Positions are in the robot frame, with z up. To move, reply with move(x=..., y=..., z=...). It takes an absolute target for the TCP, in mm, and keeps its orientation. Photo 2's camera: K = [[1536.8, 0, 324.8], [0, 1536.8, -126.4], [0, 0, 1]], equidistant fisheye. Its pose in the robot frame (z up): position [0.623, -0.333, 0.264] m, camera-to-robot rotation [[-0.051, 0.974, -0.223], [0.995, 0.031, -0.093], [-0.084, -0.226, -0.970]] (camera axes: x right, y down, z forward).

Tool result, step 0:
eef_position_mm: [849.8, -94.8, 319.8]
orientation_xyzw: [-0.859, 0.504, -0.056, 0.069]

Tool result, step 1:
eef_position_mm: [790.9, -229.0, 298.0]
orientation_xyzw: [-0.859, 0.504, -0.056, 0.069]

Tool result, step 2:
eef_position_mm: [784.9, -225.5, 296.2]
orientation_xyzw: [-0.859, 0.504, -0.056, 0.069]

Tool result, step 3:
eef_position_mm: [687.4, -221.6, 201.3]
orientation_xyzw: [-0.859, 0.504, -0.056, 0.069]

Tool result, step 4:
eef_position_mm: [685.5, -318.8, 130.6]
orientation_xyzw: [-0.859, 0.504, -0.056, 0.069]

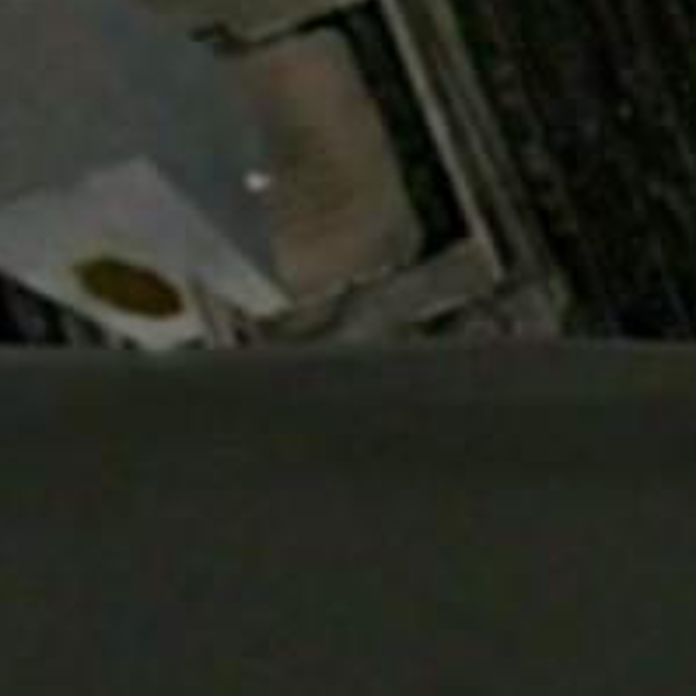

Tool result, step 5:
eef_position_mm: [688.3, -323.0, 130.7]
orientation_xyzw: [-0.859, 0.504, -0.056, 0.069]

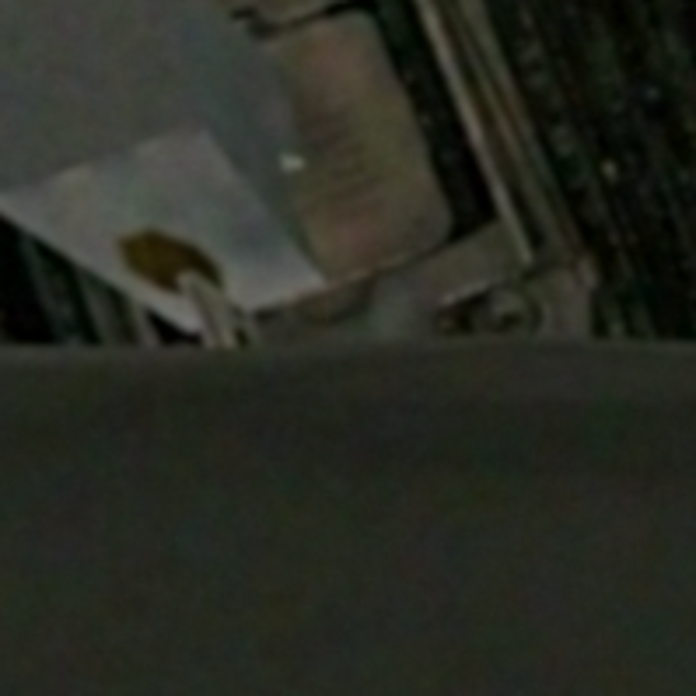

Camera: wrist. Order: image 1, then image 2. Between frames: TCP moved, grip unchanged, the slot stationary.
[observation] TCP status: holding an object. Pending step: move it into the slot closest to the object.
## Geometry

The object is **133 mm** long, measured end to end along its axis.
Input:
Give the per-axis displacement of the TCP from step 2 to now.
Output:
[-96.6, -97.5, -165.5]

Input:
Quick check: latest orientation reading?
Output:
[-0.859, 0.504, -0.056, 0.069]
